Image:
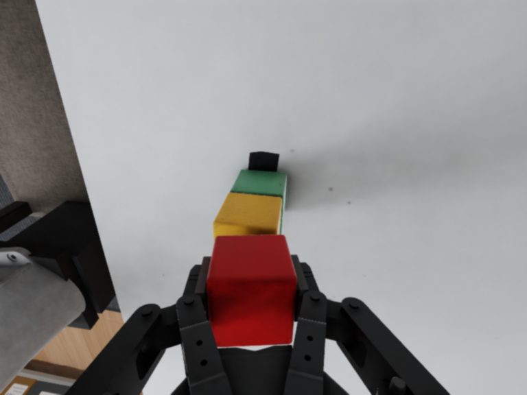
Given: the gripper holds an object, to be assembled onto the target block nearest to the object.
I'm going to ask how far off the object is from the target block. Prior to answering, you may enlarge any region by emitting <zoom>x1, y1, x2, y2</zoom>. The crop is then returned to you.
<zoom>160, 190, 320, 350</zoom>
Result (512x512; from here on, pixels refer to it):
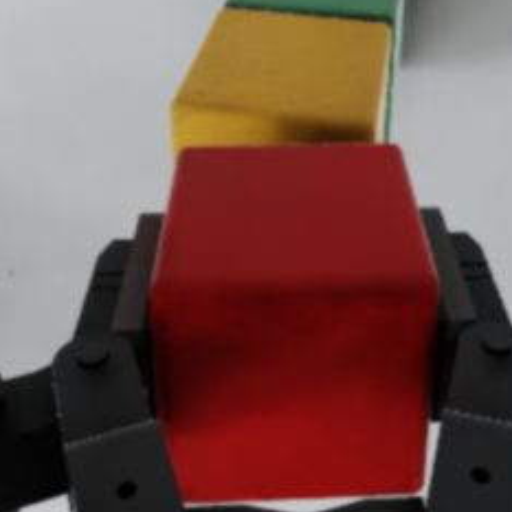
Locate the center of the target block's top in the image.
(269, 198)
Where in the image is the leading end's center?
(290, 236)
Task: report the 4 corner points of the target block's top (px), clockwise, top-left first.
(167, 106), (373, 129), (363, 281), (179, 257)
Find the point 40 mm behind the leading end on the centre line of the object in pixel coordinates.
(294, 371)
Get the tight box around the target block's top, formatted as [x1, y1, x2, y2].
[167, 106, 373, 281]
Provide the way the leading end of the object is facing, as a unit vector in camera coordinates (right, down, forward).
[-0.06, -0.36, 0.93]
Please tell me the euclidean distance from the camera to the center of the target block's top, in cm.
21.0 cm
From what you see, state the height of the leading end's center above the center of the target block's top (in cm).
1.5 cm
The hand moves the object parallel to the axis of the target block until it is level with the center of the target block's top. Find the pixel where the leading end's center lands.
(301, 192)
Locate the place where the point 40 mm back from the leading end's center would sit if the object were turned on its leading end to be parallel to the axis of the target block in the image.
(250, 395)
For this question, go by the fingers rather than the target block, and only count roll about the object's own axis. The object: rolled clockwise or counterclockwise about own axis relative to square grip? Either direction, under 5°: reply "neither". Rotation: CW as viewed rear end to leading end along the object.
neither
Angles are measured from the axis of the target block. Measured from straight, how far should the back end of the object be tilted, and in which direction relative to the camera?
12°, away from the camera
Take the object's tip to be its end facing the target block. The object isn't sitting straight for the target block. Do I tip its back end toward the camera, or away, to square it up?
Away
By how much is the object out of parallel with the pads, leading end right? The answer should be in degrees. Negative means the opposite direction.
0
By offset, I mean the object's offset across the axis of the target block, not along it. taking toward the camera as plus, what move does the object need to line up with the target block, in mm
-4 mm
